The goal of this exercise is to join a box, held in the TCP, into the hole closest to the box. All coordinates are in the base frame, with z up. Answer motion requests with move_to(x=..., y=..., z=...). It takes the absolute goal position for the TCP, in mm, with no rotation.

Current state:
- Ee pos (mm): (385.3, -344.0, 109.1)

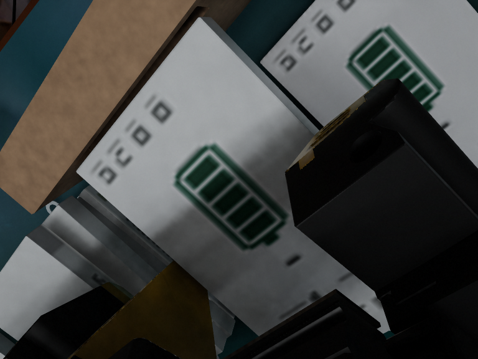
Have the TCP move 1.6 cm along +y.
move_to(x=385.3, y=-328.0, z=109.1)
